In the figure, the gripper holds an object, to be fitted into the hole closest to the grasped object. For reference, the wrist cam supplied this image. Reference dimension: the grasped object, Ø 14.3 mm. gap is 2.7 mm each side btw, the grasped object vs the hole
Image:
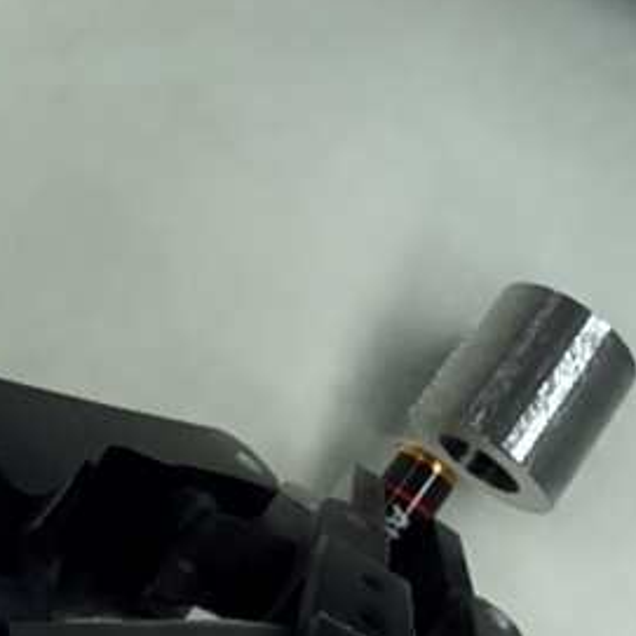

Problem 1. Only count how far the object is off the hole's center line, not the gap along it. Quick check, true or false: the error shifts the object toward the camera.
False
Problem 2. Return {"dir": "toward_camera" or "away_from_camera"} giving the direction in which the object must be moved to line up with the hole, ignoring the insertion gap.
{"dir": "toward_camera"}
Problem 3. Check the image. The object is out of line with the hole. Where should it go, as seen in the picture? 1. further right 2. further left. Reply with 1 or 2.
1
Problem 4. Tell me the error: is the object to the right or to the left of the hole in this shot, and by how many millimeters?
To the left, 8.2 millimeters
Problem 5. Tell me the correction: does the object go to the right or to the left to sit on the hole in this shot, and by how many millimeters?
To the right, 8.2 millimeters
